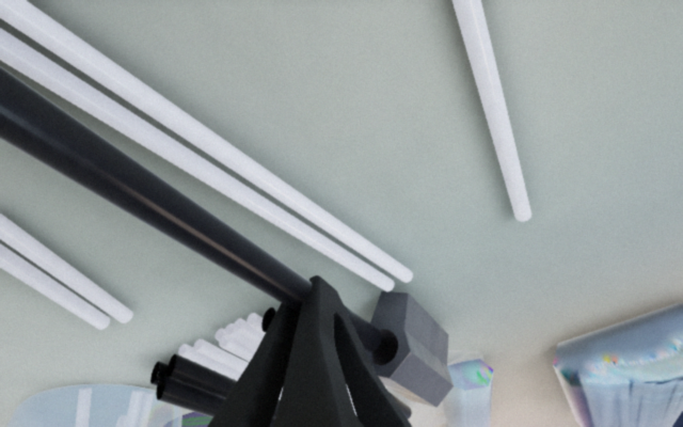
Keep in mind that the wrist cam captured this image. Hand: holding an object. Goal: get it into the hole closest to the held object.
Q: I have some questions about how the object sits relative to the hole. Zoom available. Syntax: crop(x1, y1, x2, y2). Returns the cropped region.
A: crop(320, 300, 430, 410)
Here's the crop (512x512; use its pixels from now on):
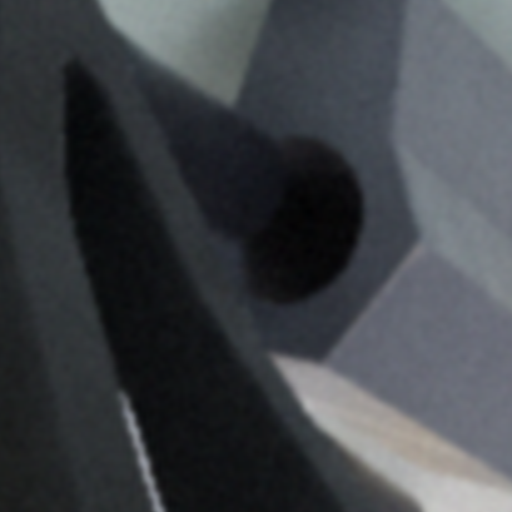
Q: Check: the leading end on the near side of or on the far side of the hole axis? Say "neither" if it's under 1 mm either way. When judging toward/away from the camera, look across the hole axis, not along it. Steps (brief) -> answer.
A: Leading end at [233, 182], hole at [286, 218]
Gap along the axis ≈ 1.2 mm
Pushed straight in, it lands at [238, 186]
Its miss has a component of 56.9 px to the far side
Scale that way ≈ 9.26 px/mm
Offset = 56.9 / 9.26 = 6.1 mm
Answer: Far side
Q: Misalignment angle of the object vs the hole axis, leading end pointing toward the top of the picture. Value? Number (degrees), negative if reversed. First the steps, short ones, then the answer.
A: Leading end at [233, 182]
10 mm back along its center line: [182, 150]
If it were straight, that would be at [184, 147]
The difference has a component of 3.2 px toward the bottom of the picture
At about 11.12 px/mm, that's 3.2 / 11.12 = 0.3 mm
Its back end leans asin(0.3 / 10) = 2° that way, so its leading end points toward the top of the picture
Answer: 2
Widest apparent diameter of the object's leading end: 121 px
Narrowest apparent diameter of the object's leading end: 101 px
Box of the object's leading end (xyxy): [181, 124, 286, 242]
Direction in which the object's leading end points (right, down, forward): [0.51, 0.51, 0.69]
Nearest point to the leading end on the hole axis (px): [280, 214]
